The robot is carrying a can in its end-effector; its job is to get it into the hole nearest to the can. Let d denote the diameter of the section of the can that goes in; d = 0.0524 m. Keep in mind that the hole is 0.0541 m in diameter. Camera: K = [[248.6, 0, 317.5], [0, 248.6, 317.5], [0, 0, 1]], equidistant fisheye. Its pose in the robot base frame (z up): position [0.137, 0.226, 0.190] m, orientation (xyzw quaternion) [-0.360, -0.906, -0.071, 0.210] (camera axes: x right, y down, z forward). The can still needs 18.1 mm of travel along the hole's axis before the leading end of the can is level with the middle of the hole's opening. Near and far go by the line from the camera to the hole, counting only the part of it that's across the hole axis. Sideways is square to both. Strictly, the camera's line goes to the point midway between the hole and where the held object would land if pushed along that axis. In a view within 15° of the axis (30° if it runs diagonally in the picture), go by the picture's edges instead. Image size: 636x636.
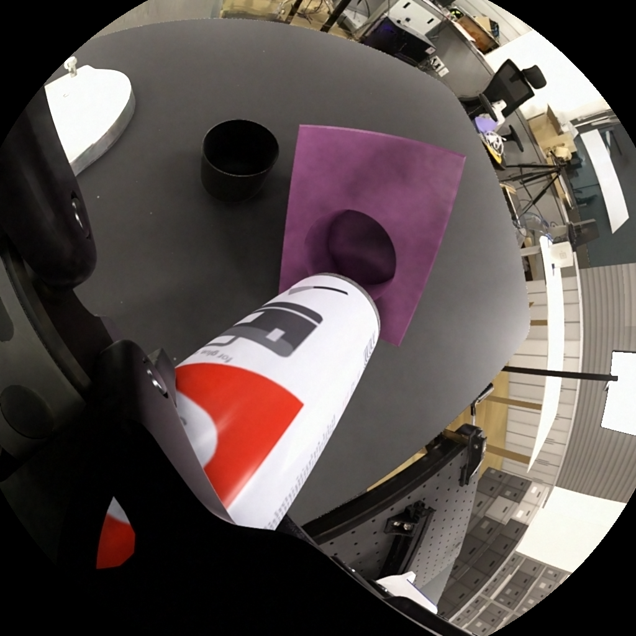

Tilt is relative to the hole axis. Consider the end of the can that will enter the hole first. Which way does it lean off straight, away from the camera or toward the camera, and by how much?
Away from the camera, 4°
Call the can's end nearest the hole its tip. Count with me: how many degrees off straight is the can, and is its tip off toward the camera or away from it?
4 degrees, away from the camera.
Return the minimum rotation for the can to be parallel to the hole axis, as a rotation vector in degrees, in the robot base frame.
[1, 4, 0]
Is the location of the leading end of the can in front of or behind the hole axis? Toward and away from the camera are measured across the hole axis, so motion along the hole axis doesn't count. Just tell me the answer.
Behind
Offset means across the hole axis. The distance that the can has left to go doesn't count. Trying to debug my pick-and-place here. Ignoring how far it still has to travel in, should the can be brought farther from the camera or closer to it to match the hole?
Closer
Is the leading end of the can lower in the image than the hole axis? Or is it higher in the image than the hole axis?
Lower
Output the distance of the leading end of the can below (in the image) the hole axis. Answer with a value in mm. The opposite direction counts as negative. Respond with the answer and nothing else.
19.0
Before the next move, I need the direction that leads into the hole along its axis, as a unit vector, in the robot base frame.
[-0.86, 0.18, -0.47]
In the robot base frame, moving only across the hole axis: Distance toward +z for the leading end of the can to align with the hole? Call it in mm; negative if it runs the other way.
13.2
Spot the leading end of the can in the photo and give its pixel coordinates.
(331, 320)
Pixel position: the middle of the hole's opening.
(346, 259)
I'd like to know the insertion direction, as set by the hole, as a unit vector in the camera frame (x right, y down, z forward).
[0.47, -0.45, 0.76]
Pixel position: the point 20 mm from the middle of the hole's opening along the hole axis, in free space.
(330, 270)
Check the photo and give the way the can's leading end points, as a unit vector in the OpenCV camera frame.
[0.42, -0.43, 0.80]
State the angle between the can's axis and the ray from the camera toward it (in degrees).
35°
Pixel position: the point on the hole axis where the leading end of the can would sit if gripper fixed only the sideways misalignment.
(332, 268)
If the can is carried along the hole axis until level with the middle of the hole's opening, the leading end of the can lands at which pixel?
(345, 306)
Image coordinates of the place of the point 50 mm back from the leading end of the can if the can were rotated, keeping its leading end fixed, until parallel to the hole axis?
(276, 379)
